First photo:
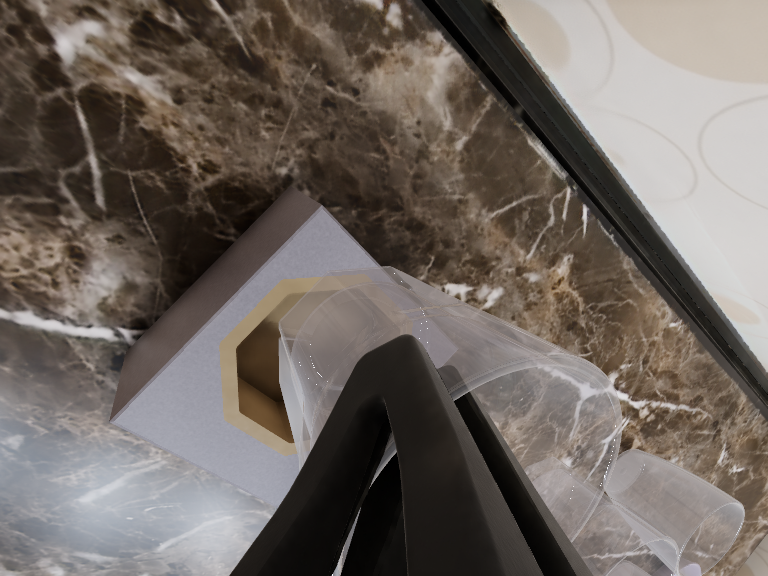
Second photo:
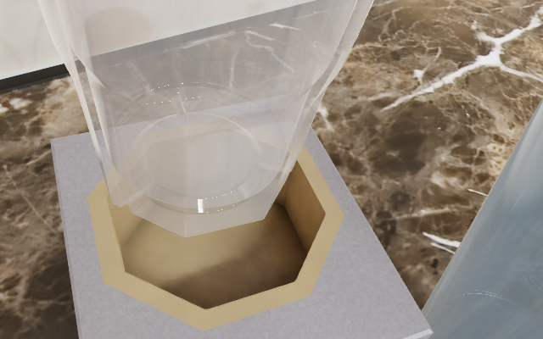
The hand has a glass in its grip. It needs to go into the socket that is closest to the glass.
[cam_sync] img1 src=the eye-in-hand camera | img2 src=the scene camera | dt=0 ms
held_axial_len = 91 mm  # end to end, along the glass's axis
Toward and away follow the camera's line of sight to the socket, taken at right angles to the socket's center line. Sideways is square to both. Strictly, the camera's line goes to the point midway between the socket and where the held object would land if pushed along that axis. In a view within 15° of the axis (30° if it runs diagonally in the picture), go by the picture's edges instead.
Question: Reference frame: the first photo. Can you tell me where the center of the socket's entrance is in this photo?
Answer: (323, 368)
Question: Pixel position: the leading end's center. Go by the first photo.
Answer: (354, 339)
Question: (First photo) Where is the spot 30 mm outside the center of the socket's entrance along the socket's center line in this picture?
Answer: (346, 408)
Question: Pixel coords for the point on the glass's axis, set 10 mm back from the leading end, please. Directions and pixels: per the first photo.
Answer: (364, 351)
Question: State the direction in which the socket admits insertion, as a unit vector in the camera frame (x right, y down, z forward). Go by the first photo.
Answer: [-0.39, -0.32, 0.86]
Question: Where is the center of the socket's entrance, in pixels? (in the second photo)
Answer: (217, 205)
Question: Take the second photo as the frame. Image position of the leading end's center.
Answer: (197, 158)
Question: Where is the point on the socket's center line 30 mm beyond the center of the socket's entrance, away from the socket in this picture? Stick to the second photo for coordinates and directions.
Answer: (218, 145)
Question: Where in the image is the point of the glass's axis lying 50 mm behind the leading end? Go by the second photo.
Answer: (204, 36)
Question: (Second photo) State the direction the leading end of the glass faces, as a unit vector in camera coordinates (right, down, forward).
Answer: [-0.15, 0.65, 0.74]
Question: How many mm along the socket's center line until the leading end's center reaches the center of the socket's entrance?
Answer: 5.0 mm
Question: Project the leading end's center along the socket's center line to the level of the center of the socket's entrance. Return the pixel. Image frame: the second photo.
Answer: (198, 168)
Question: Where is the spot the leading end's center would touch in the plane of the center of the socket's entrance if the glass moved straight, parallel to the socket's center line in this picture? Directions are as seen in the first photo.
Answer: (350, 334)
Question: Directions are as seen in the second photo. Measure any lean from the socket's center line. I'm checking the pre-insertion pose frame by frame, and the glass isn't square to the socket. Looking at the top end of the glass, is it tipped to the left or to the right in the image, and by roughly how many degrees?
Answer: To the right, about 3.3°
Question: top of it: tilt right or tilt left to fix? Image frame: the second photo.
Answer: left
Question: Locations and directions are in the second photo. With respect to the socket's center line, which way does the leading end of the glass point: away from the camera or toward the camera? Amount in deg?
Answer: toward, 1.1 degrees
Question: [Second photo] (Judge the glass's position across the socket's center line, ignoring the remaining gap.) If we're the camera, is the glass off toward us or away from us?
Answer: away from us
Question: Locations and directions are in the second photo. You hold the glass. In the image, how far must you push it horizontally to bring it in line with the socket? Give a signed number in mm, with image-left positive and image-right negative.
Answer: -6.6 mm
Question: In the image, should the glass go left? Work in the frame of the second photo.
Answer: No
